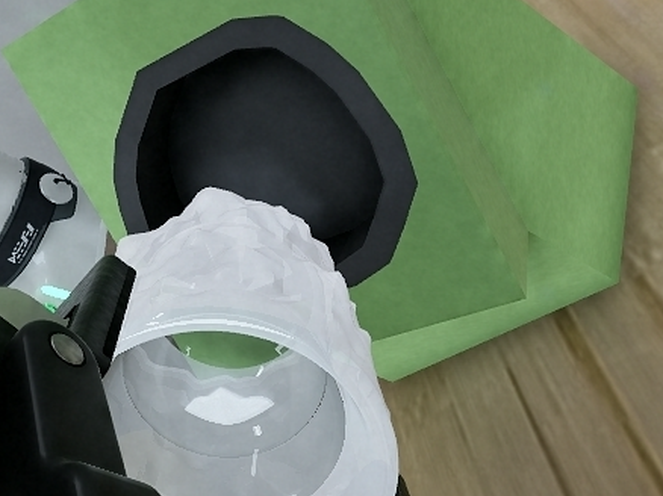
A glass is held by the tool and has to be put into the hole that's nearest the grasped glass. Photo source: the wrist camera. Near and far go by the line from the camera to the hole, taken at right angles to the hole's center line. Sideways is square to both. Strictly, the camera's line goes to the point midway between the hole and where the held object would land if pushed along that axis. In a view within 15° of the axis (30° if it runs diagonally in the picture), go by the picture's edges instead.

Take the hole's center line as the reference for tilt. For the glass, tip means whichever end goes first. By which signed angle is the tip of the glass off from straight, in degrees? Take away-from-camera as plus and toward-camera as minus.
+12°
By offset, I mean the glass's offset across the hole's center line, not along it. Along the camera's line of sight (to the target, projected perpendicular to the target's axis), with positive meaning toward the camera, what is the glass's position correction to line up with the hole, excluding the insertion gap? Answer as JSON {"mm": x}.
{"mm": 25}
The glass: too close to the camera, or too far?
Too far
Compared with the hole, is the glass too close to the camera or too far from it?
Too far
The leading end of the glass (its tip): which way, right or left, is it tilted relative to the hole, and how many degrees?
Left, 13°
